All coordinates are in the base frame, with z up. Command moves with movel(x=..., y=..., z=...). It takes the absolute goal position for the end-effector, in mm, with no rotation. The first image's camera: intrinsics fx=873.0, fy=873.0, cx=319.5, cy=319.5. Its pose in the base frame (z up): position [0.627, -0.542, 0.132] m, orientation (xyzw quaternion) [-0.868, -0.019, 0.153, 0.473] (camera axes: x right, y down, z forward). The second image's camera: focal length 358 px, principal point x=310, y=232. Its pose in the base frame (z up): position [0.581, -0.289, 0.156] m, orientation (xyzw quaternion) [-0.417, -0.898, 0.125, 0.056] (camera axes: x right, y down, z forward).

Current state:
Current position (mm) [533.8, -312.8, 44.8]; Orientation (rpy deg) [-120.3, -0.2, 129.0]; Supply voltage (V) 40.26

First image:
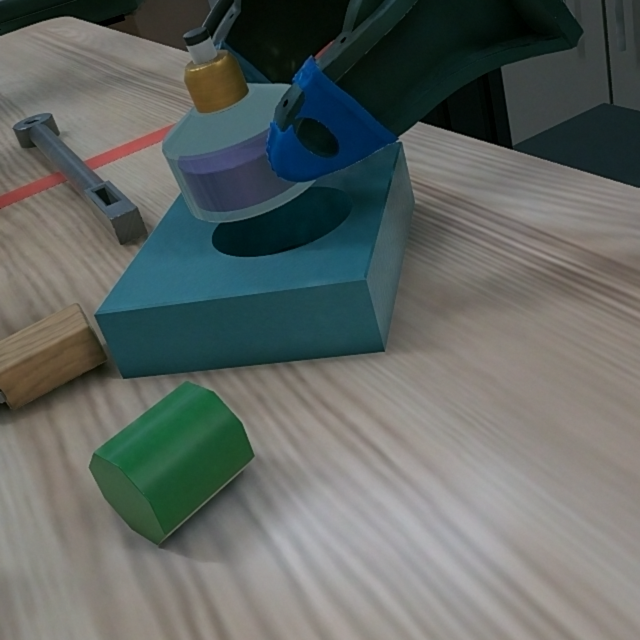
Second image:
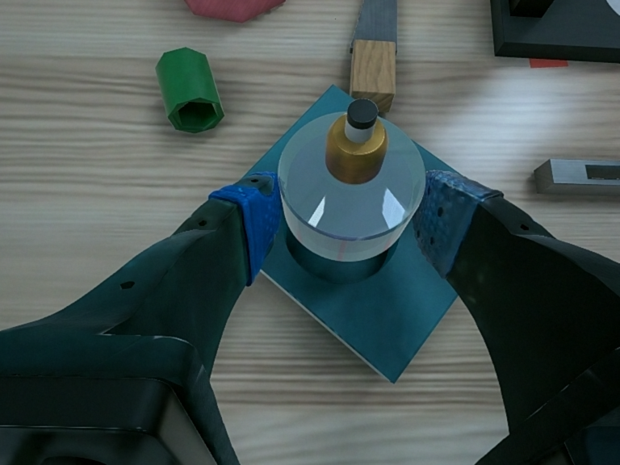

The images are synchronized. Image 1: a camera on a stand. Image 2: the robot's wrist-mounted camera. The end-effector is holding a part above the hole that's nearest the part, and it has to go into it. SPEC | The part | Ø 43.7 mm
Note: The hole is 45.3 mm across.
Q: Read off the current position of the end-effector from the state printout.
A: [533.8, -312.8, 44.8]
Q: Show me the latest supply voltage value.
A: 40.26 V
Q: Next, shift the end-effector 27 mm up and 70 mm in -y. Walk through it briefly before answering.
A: Now at [533.8, -312.8, 44.8]
Move by [0.0, -70.0, 27.0]
x: 533.8 + 0.0 = 533.8
y: -312.8 - 70.0 = -382.8
z: 44.8 + 27.0 = 71.8
So: movel(x=533.8, y=-382.8, z=71.8)
